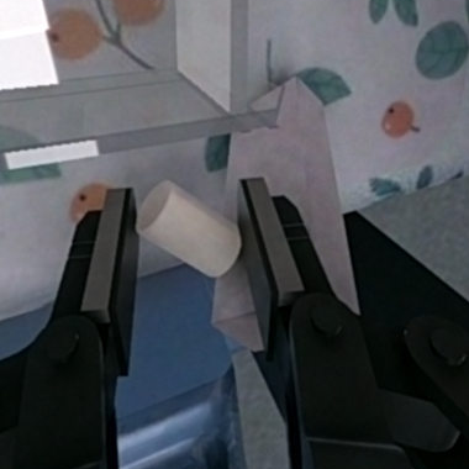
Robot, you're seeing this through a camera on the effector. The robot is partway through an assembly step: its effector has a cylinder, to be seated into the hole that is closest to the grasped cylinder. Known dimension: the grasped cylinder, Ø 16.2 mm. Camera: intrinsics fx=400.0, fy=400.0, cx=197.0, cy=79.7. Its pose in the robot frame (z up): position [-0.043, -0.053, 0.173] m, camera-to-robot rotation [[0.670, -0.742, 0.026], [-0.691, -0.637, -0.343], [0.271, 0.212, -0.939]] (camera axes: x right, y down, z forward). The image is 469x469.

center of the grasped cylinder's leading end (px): [223, 250]
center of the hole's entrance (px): [254, 248]
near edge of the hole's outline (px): [271, 260]
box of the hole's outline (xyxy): [232, 222, 277, 277]
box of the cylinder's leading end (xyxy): [205, 224, 242, 278]
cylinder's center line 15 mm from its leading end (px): [185, 226]
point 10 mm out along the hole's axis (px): [232, 232]
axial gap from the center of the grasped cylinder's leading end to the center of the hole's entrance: 9.5 mm
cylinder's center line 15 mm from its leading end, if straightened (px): [188, 224]
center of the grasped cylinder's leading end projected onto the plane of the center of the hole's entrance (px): [244, 265]
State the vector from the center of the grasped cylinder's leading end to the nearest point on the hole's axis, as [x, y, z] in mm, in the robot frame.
[5.5, 0.0, -1.6]
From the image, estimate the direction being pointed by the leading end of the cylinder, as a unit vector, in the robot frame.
[0.07, -1.00, 0.04]
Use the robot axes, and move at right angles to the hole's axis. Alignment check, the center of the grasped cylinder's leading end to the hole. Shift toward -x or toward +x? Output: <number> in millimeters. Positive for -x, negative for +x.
-5.5
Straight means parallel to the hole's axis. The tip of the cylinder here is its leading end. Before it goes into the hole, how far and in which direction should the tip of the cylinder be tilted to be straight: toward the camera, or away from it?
3.5° away from the camera
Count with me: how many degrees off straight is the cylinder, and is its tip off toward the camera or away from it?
3.5 degrees, toward the camera.
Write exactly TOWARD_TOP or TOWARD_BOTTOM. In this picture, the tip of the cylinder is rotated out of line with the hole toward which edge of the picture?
TOWARD_TOP
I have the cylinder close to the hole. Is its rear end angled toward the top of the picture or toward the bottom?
Bottom
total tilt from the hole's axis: 4.8°
